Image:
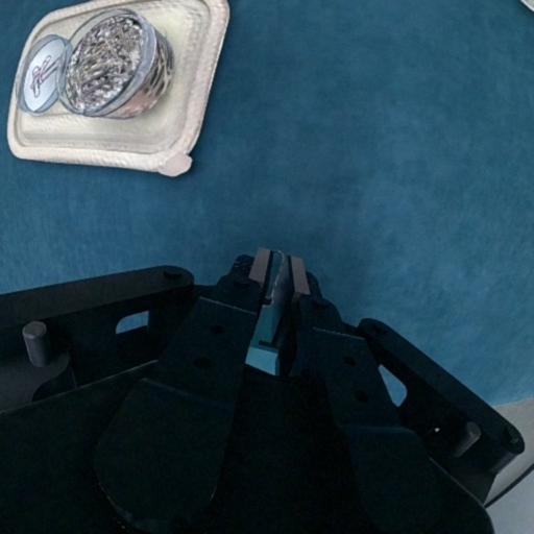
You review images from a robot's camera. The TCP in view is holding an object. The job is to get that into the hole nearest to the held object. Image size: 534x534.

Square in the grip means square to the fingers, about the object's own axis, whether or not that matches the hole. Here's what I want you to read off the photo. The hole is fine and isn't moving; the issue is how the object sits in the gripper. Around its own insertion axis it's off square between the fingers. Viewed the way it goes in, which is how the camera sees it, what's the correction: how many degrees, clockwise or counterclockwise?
12 degrees counterclockwise
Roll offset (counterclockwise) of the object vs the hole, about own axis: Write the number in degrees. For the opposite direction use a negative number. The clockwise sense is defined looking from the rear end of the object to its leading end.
-11
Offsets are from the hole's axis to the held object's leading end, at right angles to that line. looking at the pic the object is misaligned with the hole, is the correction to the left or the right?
to the right
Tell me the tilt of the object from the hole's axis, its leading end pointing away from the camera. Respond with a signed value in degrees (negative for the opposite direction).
-4
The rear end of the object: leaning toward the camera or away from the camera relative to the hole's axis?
Away
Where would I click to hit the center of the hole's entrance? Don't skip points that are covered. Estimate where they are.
(269, 344)
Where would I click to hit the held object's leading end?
(263, 307)
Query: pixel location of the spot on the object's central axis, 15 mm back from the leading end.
(271, 278)
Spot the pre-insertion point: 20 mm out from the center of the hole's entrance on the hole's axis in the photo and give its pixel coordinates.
(280, 312)
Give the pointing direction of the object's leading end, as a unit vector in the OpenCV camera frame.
[-0.26, 0.92, 0.30]
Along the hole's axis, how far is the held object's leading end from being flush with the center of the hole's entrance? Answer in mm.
20.4 mm
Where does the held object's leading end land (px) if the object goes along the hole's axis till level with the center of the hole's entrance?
(253, 340)
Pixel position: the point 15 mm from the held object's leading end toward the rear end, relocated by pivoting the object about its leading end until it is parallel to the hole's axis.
(271, 279)
